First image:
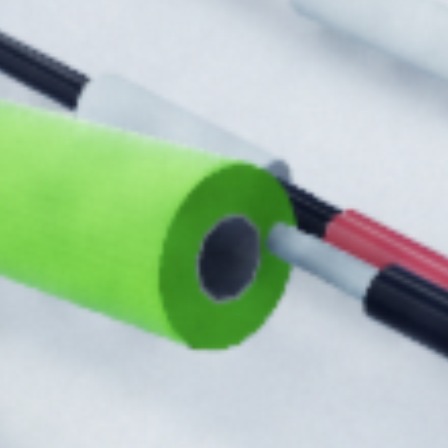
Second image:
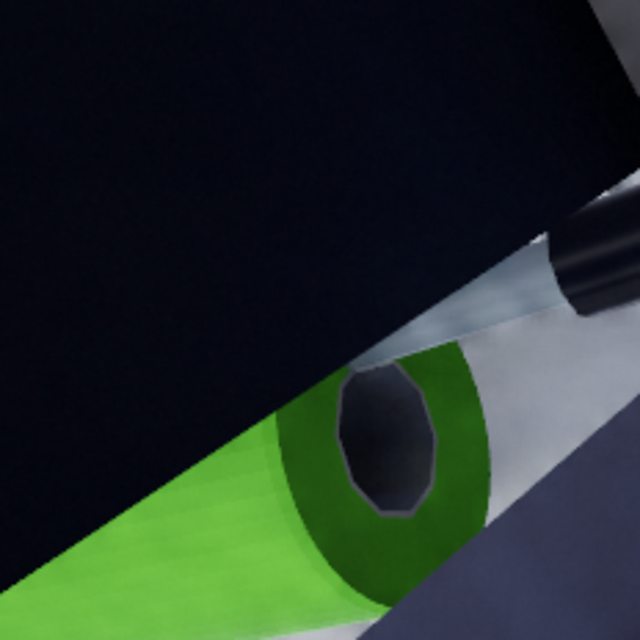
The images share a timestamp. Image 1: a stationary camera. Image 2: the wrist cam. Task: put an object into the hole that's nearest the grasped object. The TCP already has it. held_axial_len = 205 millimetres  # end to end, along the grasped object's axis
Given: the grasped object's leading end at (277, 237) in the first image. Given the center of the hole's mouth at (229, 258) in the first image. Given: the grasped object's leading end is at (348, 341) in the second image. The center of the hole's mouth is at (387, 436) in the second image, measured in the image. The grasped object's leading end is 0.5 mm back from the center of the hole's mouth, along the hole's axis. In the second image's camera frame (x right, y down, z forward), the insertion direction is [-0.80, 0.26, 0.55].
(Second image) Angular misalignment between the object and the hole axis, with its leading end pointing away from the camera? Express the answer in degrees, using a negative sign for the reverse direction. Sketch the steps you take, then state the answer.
If it were straight, the object would be seen about 53° from end-on
It's seen about 62° from end-on
Its tail end leans 62 - 53 = 9° away from the camera, so its leading end points towards the camera
Final answer: -9

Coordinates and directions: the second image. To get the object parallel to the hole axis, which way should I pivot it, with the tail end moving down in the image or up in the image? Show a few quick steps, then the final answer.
Leading end at (348, 341)
10 mm back along its center line: (574, 265)
If it were straight, that would be at (558, 289)
The difference has a component of 20.8 px up in the image
At about 27.17 px/mm, that's 20.8 / 27.17 = 0.8 mm
Its tail end leans asin(0.8 / 10) = 5° that way, so its leading end points down in the image
Final answer: down

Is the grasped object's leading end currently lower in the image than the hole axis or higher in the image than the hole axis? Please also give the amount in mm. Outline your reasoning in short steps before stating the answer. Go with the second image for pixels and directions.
Leading end at (348, 341), hole at (387, 436)
Gap along the axis ≈ 0.5 mm
Pushed straight in, it lands at (338, 344)
Its miss has a component of 101.0 px up in the image
Scale that way ≈ 26.05 px/mm
Offset = 101.0 / 26.05 = 3.9 mm
Final answer: higher, 3.9 mm

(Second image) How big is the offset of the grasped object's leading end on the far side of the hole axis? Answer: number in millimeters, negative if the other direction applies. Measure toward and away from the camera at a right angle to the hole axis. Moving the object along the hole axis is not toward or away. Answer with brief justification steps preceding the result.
The second image: leading end at (348, 341), hole at (387, 436)
The first image: leading end at (277, 237), hole at (229, 258)
Let g be the gap along the axis, d the offset away from the second image's camera, and s the offset downward in the second image
s ≈ -3.9 mm
In the second image it looks -0.7 mm out along the axis: 0.8 g + 0.6 d + 0.01 s = -0.7
In the first image it looks -2.4 mm across the axis (down is positive): 0.98 d + 0.18 s = -2.4
Solving: g = 0.5 mm, d = -1.7 mm
Final answer: -1.7

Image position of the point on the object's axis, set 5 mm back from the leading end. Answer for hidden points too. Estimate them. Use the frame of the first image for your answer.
(328, 264)

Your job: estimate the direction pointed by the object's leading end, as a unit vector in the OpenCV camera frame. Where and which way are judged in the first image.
[-0.67, -0.45, 0.59]

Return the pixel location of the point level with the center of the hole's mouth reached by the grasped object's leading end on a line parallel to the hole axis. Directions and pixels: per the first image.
(272, 235)
